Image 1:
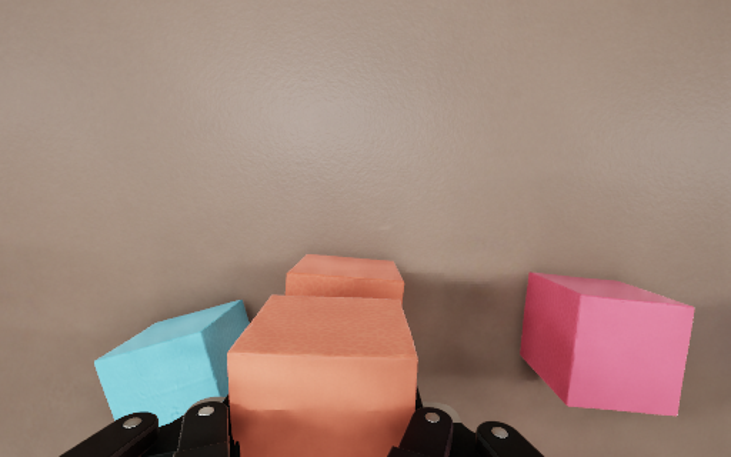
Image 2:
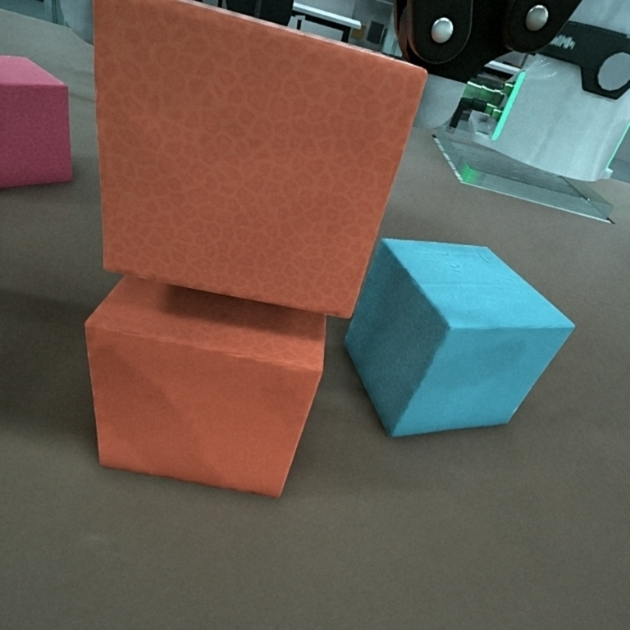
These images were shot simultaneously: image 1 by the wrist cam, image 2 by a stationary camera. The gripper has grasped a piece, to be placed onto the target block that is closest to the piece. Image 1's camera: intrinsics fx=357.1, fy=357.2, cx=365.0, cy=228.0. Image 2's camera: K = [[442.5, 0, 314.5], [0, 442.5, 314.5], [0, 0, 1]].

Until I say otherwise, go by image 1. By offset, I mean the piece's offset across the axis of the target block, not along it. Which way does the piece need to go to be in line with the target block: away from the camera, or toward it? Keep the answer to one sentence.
It needs to go toward the camera.
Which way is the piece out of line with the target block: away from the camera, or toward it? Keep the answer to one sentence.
It is out of line away from the camera.
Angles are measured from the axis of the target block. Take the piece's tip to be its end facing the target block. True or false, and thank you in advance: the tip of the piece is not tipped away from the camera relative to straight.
True
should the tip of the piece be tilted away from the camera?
yes
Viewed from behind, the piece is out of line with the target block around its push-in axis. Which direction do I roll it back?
Clockwise
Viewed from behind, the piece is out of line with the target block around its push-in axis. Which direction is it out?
Counterclockwise
